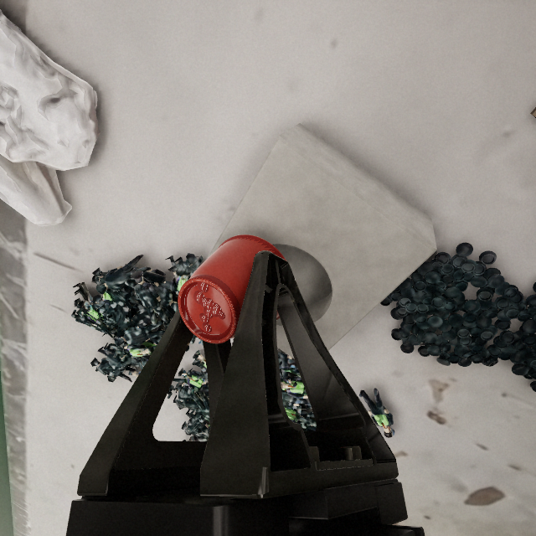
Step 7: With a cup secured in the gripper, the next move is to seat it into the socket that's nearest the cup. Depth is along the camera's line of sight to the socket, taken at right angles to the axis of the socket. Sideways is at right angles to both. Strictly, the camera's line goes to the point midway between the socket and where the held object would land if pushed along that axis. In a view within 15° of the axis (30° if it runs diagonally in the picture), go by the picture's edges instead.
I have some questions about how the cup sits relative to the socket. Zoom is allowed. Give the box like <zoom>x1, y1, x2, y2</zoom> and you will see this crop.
<zoom>130, 120, 390, 380</zoom>
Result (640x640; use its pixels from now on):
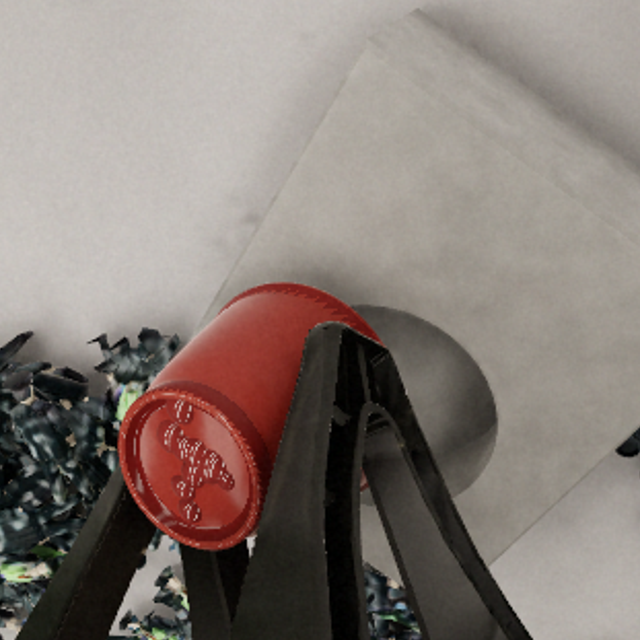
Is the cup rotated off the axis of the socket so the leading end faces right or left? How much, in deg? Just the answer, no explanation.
Right, 12°
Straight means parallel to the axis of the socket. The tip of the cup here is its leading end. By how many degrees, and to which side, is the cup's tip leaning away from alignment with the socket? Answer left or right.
12 degrees, right
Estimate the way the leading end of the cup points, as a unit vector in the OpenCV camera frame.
[0.47, -0.32, 0.82]
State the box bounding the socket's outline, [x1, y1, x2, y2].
[268, 306, 497, 510]
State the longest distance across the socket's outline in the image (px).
238 px
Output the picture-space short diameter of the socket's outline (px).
193 px
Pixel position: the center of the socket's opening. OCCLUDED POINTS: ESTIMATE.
(378, 413)
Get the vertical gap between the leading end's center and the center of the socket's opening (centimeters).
1.10 cm
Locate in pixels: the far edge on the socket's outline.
(329, 489)
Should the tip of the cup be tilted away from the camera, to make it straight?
No
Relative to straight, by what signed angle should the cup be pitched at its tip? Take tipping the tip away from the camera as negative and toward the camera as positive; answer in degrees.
+2°
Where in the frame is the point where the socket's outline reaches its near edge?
(435, 325)
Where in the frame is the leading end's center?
(300, 393)
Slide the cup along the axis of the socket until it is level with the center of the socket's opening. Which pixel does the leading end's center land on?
(321, 362)
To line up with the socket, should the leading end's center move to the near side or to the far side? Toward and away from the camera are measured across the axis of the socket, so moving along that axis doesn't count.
Far side
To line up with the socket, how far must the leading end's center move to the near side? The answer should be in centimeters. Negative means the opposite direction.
-0.29
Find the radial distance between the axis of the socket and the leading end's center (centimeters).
1.38 cm
